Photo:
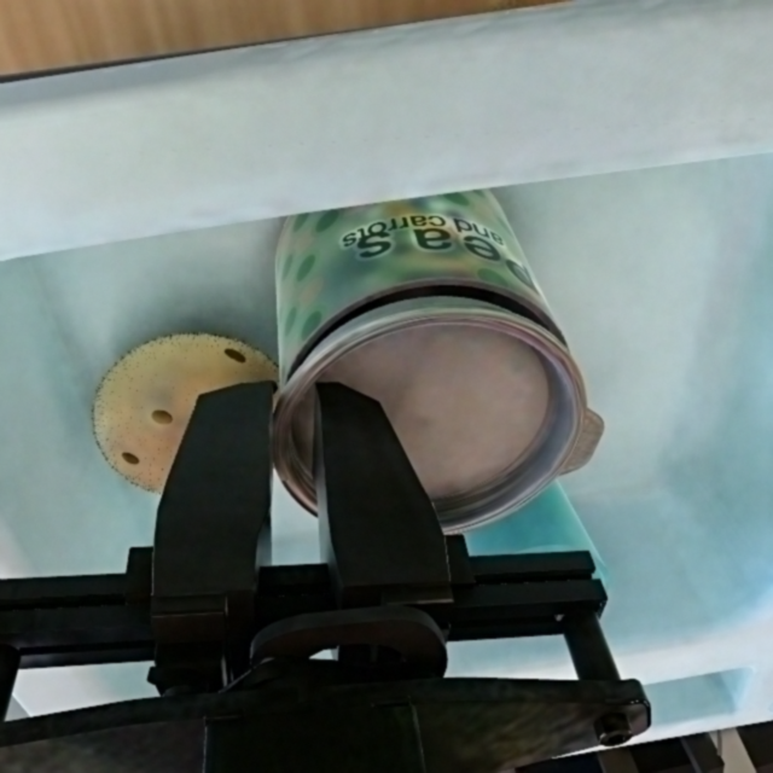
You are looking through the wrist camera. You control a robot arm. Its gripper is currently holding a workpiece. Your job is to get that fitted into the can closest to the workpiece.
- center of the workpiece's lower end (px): (424, 409)
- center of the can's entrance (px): (428, 402)
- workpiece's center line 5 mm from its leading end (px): (428, 426)
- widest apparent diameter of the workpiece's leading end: 277 px
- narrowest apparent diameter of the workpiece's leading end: 201 px
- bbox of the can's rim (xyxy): [289, 285, 565, 495]
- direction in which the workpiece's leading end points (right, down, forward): [-0.12, -0.65, 0.75]
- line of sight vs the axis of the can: 43°
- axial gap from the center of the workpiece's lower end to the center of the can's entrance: 2 mm
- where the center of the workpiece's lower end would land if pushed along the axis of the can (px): (422, 402)
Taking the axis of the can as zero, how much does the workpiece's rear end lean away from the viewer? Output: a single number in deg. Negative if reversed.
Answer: 0
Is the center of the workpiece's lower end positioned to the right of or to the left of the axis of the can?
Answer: left
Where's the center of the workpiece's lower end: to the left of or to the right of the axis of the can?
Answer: left
